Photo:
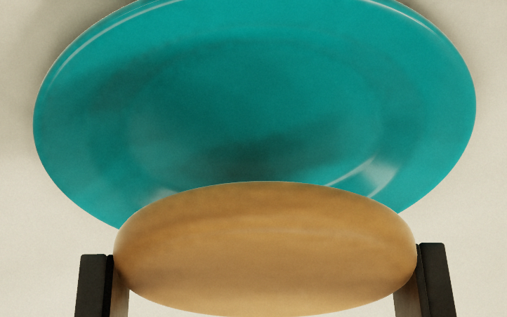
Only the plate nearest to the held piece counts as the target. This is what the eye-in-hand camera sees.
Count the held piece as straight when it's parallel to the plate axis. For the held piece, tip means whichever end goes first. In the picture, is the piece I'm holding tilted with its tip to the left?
No
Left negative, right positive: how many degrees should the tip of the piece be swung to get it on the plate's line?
-3°
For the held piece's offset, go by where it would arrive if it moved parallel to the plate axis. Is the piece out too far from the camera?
Yes
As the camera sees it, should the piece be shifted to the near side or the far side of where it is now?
the near side
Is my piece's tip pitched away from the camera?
No.
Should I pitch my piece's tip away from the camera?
Yes.
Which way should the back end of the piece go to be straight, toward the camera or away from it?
Toward the camera, by 6°.
